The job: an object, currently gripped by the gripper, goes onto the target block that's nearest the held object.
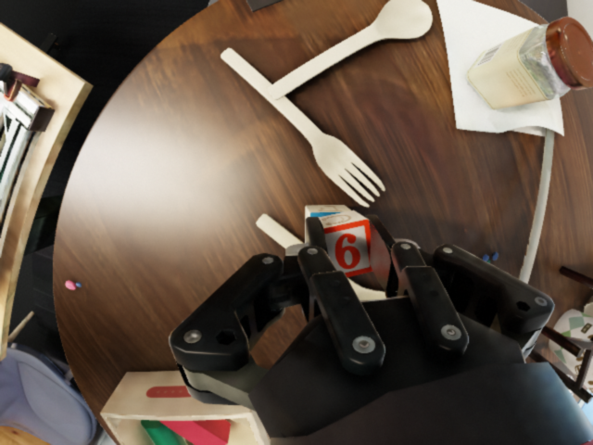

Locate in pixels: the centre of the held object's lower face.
(335, 237)
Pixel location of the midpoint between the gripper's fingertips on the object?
(340, 231)
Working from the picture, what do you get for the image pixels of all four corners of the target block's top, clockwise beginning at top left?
(308, 212), (355, 211), (354, 254), (309, 256)
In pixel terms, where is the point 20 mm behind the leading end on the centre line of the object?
(341, 246)
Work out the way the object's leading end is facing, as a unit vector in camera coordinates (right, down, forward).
[-0.05, -0.20, 0.98]
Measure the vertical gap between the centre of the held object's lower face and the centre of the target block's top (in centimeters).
0.45 cm
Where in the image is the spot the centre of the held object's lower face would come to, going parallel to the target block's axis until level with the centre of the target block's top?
(334, 235)
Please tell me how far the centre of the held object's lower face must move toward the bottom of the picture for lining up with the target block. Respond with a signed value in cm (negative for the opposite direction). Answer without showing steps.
-0.10
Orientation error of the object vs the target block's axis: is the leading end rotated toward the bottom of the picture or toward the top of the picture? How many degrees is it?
up, 1°
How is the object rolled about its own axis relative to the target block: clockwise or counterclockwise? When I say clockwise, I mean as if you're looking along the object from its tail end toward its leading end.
counterclockwise
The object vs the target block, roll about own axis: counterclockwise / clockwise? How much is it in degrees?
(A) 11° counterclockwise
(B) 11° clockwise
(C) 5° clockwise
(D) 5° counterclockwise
A
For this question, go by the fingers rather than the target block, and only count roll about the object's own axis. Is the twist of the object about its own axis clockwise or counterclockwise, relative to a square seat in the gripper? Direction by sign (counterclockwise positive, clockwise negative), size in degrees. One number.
10
